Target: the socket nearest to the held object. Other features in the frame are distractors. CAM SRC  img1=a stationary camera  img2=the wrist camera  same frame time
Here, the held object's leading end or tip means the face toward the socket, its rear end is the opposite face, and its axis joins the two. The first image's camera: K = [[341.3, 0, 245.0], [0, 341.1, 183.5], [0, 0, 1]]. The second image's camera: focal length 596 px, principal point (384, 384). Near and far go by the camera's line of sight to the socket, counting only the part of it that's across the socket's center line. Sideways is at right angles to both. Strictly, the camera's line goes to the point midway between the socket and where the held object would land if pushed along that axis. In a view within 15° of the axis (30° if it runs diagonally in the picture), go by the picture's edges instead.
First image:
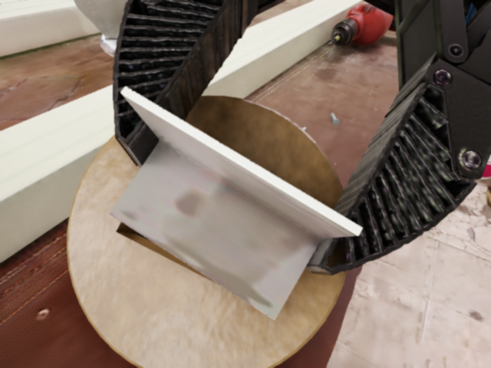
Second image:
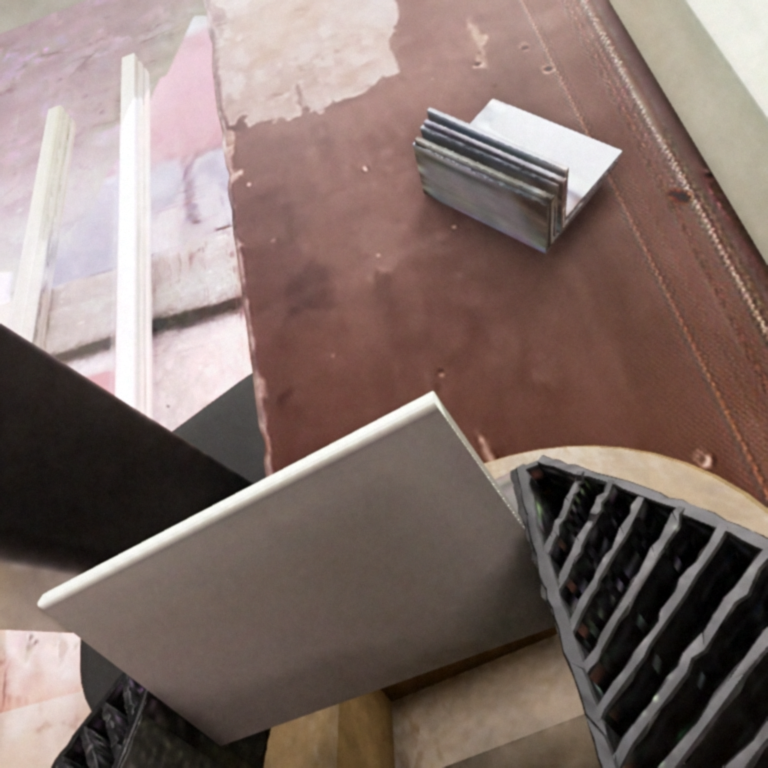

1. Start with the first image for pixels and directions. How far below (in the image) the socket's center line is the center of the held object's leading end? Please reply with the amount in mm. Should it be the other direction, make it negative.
0
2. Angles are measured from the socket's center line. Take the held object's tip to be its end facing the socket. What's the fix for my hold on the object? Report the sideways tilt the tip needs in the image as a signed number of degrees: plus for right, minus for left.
3°
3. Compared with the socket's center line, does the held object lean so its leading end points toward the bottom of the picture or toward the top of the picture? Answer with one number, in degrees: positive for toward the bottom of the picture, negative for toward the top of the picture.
-1
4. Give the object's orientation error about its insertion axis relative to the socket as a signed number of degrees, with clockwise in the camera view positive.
6°
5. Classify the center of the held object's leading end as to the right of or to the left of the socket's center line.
Right
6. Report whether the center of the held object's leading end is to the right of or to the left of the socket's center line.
Right
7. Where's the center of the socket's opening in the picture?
(205, 228)
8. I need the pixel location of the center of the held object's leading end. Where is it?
(216, 223)
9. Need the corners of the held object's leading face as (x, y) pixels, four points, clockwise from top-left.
(164, 137), (323, 233), (274, 319), (111, 214)
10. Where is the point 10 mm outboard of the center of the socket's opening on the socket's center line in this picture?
(200, 226)
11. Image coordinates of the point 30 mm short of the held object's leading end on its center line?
(205, 215)
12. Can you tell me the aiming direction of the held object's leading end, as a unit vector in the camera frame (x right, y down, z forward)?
[0.00, 0.17, 0.98]
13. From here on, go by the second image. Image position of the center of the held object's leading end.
(387, 601)
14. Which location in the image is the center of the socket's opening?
(486, 654)
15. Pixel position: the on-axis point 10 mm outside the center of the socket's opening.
(460, 619)
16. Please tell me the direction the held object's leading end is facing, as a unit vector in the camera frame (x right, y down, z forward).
[0.54, 0.74, 0.40]
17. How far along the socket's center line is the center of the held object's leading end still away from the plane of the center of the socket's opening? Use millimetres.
23 mm
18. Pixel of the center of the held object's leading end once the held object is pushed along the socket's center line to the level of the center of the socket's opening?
(453, 685)
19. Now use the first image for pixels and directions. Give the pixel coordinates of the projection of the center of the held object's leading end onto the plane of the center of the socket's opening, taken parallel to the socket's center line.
(225, 228)
